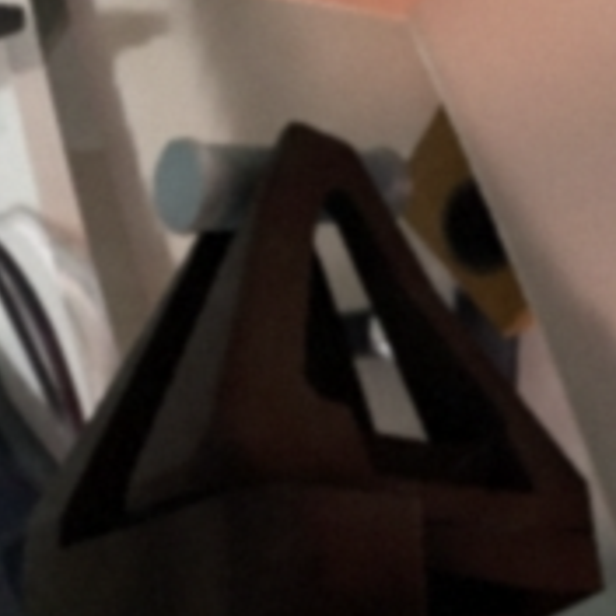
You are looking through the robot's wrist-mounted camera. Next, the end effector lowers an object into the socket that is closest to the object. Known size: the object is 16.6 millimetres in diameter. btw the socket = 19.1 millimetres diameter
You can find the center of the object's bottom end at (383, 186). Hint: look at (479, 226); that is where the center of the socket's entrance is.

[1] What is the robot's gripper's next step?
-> Swing the object's back end 2 degrees down in the image, pivoting on its leading end. Move the object 10.7 mm down in the image. Then guide it straight in.
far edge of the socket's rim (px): (447, 228)
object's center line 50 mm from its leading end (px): (177, 186)
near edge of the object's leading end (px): (413, 182)
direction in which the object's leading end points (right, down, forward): [0.76, 0.01, 0.65]
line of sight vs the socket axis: 37 degrees
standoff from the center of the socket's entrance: 31.0 mm
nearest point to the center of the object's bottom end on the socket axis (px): (389, 238)
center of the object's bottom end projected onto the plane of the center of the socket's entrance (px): (473, 180)
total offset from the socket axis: 10.8 mm
